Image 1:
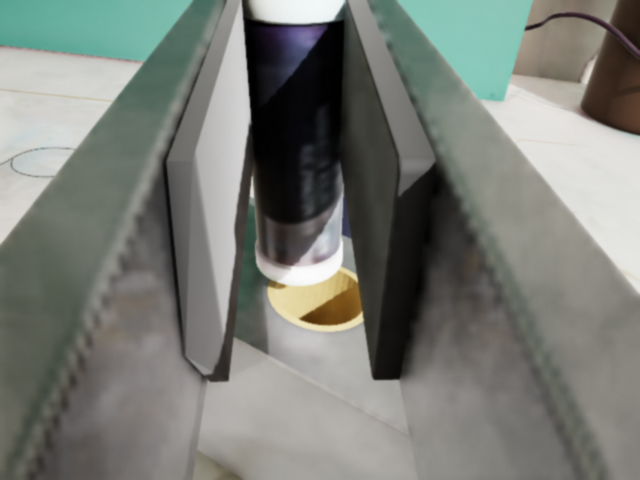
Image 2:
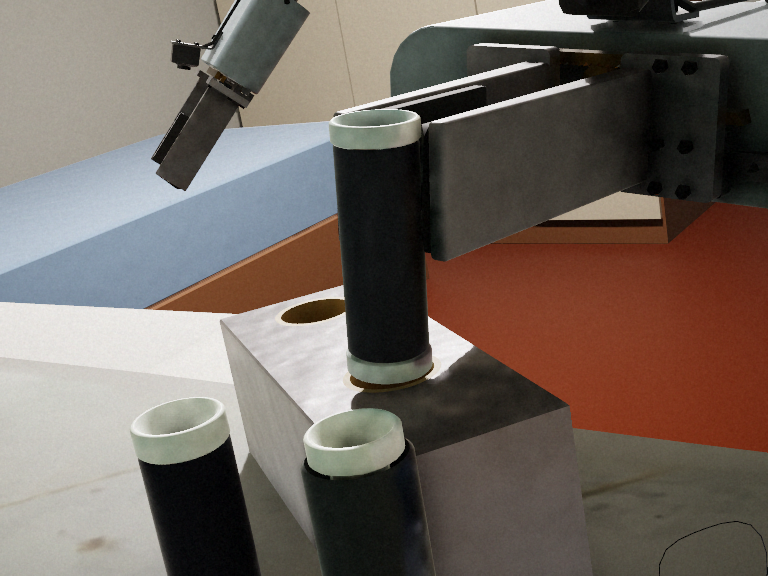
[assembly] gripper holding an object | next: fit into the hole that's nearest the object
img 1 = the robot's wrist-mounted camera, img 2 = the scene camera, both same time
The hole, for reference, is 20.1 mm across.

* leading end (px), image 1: (299, 258)
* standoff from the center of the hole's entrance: 4.4 mm
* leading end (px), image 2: (389, 367)
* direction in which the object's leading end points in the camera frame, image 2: [0.06, 0.94, 0.34]
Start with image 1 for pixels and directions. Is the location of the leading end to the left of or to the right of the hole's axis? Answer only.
left
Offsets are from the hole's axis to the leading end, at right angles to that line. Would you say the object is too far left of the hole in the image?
Yes
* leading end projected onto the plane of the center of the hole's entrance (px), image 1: (297, 273)
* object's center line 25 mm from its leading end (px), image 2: (383, 263)
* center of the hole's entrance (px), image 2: (391, 371)
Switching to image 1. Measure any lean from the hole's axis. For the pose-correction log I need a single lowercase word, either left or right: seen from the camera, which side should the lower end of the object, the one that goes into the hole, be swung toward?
left
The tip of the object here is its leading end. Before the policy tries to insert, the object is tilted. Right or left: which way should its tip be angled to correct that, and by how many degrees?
Left, 7 degrees
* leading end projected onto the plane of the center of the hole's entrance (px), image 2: (393, 384)
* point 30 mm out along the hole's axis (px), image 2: (369, 250)
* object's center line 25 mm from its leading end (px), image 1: (298, 159)
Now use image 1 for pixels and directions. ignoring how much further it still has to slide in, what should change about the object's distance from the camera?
make it closer
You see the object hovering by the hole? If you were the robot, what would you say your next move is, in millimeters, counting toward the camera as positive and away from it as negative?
+5.6 mm
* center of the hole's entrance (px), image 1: (320, 293)
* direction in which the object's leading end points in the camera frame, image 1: [-0.01, 0.80, 0.59]
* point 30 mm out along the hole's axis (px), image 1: (342, 173)
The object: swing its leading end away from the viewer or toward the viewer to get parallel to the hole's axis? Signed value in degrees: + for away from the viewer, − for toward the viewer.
-3
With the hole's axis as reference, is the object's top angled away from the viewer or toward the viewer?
toward
